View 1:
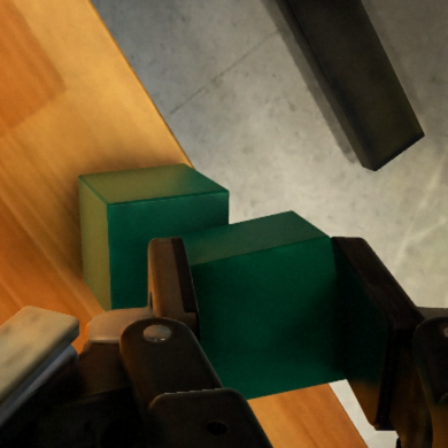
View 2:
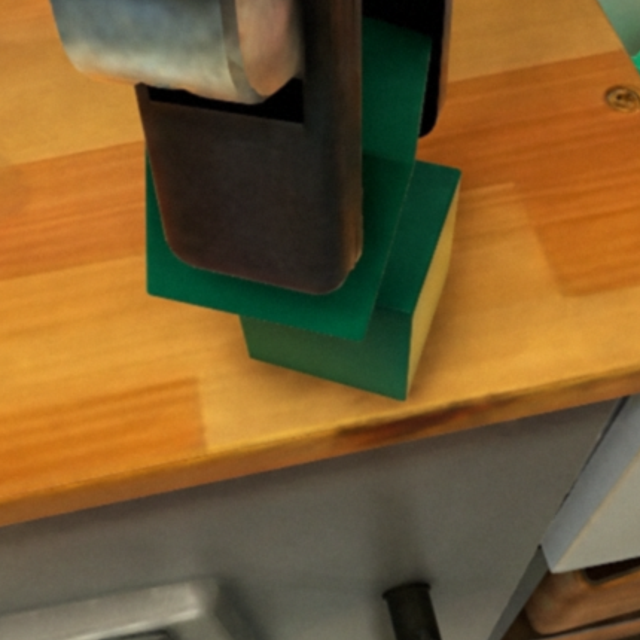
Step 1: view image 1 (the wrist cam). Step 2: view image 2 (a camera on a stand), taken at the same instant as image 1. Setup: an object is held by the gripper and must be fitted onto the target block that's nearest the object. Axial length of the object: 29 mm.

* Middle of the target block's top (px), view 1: (170, 258)
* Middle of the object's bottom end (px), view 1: (241, 284)
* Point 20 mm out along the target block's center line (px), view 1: (203, 290)
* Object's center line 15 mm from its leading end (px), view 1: (254, 303)
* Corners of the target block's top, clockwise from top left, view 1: (106, 203), (230, 189), (229, 308), (112, 326)
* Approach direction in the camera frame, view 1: [-0.23, -0.30, 0.93]
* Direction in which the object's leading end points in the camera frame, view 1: [0.02, -0.19, 0.98]
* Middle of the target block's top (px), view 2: (346, 215)
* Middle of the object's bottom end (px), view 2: (275, 248)
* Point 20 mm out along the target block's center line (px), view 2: (342, 121)
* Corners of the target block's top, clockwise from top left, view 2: (289, 129), (464, 167), (413, 316), (222, 266)
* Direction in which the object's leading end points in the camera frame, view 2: [-0.13, 0.66, 0.74]
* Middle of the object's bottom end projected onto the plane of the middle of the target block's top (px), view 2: (280, 278)
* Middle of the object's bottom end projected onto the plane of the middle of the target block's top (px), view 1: (228, 273)
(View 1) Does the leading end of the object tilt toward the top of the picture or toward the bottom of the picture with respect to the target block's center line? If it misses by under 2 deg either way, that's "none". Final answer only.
Down
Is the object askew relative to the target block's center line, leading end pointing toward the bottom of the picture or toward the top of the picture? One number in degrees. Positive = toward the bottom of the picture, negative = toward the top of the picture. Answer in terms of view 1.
7
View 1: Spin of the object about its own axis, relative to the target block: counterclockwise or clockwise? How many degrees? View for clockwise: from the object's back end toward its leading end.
Counterclockwise, 9 deg
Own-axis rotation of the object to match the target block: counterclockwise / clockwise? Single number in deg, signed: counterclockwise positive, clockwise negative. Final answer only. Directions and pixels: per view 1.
-9
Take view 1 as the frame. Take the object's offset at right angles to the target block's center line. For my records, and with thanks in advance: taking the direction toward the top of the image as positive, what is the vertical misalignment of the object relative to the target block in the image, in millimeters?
-4.9 mm
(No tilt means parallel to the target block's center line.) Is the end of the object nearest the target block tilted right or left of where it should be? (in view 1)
right
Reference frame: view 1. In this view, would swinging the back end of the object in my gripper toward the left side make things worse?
Yes
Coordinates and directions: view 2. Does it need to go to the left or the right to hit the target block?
right
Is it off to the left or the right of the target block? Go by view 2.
left
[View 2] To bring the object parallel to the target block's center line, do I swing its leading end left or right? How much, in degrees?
Right, 12 deg
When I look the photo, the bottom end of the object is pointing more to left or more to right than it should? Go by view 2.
left
